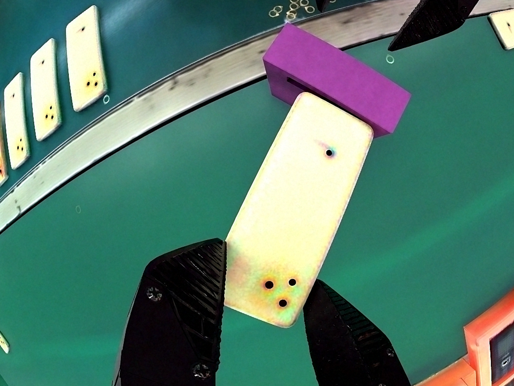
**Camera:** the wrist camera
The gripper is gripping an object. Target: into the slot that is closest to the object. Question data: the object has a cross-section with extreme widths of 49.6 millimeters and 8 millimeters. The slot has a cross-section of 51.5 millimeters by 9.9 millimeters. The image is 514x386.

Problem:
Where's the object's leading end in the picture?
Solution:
[338, 110]
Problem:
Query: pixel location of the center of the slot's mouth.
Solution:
[323, 99]
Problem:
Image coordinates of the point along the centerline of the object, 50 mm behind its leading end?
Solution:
[303, 187]
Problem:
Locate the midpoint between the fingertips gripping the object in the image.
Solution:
[266, 261]
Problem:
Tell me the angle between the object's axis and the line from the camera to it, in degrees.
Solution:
60 degrees
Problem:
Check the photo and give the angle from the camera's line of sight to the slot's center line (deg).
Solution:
74 degrees
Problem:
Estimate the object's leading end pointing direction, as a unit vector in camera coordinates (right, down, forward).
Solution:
[0.40, -0.87, 0.28]
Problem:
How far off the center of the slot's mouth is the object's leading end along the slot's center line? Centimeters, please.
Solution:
0.25 cm
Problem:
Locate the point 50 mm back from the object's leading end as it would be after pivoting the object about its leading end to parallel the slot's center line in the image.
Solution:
[295, 185]
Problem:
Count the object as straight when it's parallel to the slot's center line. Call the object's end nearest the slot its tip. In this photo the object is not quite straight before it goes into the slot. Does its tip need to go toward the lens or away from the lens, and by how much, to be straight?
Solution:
Toward the lens, 15°
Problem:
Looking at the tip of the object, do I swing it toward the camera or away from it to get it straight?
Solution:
Toward
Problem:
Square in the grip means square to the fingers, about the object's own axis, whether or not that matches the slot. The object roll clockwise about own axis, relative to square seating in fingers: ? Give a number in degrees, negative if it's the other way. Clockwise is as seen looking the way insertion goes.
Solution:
-14
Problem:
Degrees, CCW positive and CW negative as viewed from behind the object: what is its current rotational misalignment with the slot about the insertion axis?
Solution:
-3°
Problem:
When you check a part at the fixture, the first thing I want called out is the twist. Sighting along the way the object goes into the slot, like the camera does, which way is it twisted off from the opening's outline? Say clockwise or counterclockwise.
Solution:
clockwise
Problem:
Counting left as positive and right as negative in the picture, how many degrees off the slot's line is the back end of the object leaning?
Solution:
-4°
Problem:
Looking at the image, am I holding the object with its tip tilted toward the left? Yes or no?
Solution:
Yes
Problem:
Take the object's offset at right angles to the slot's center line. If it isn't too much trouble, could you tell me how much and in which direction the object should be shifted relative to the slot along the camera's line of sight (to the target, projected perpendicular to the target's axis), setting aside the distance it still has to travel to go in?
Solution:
4.2 mm away from the camera
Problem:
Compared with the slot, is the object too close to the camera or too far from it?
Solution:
Too close
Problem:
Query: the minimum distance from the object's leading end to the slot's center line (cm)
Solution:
1.15 cm
